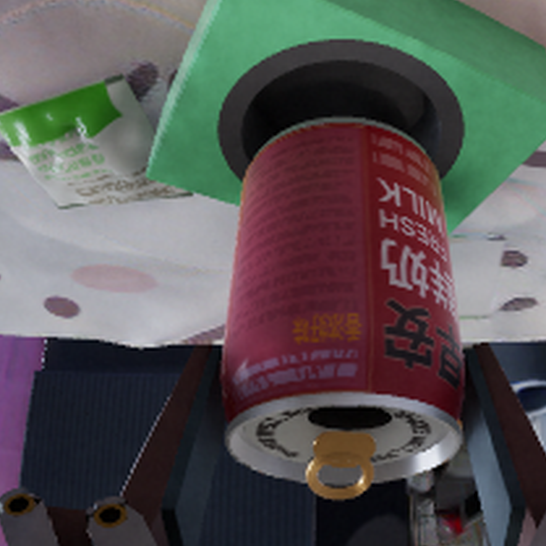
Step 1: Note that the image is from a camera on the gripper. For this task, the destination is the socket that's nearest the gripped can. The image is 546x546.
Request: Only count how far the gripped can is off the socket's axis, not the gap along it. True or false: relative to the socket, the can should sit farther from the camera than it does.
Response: False
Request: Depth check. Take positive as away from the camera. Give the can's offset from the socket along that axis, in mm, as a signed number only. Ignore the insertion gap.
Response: +10.1
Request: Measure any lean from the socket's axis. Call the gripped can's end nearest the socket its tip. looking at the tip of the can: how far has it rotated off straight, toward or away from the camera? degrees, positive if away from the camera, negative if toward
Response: +2°
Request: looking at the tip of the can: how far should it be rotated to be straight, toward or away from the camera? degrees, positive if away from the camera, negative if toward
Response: -2°
